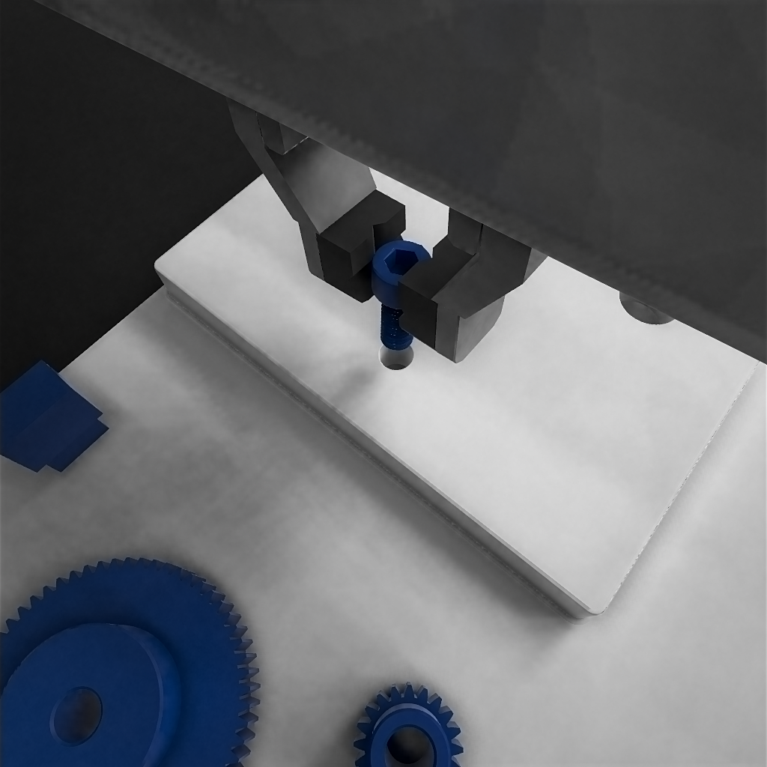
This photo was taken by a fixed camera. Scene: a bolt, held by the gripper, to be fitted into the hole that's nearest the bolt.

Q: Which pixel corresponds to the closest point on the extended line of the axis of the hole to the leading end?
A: [396, 336]
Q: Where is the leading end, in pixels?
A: [396, 338]
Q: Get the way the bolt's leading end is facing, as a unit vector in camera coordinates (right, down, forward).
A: [-0.02, 0.49, 0.87]
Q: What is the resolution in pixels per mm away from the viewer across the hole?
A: 3.3
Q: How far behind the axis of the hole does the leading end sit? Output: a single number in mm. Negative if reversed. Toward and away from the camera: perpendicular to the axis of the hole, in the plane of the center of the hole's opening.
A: -0.4
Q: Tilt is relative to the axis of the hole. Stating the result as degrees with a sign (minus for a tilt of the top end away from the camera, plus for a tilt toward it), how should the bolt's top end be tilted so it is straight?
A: +4°
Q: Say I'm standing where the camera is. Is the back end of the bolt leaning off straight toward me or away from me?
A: Away
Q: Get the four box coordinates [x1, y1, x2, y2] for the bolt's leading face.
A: [380, 324, 413, 351]
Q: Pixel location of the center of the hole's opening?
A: [396, 354]
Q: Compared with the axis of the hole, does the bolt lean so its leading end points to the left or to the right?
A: left
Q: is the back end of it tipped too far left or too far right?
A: right
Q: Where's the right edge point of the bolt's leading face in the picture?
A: [413, 338]
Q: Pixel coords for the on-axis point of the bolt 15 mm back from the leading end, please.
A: [399, 300]
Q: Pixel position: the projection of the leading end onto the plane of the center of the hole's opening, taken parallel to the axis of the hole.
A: [396, 355]
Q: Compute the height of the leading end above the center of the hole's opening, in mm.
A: 9.3
